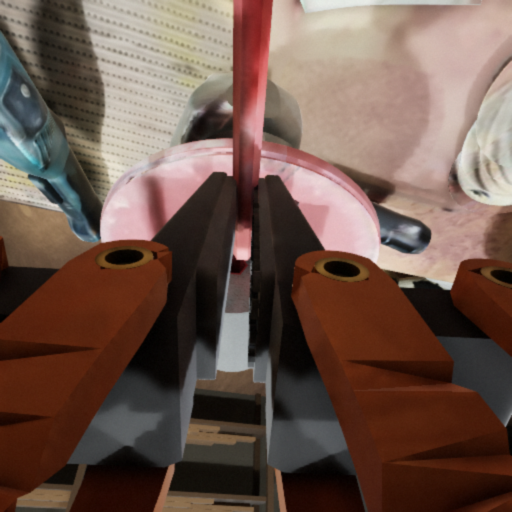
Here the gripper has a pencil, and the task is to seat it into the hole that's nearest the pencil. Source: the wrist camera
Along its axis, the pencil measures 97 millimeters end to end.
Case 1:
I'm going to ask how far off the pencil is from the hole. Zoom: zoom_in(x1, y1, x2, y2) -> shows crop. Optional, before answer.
zoom_in(200, 170, 310, 280)
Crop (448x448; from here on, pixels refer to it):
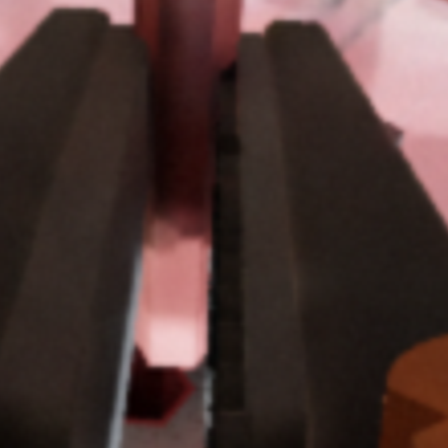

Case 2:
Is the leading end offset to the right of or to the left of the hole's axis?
right

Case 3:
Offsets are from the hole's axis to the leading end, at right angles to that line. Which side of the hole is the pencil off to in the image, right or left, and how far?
Right, 3.0 mm

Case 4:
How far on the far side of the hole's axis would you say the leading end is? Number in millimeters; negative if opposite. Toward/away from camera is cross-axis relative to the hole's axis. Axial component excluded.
3.7

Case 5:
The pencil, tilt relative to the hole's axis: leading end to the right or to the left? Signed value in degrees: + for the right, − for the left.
0

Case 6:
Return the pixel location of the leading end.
[174, 337]

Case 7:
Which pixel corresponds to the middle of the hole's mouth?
[138, 385]

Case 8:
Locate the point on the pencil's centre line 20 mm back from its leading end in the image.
[180, 178]

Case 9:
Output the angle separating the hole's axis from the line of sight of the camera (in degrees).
37

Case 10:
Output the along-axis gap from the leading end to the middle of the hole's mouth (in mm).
2.3

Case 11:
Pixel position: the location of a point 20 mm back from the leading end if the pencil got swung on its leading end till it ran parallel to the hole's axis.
[182, 177]

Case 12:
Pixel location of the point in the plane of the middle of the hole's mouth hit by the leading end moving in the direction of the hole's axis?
[173, 353]
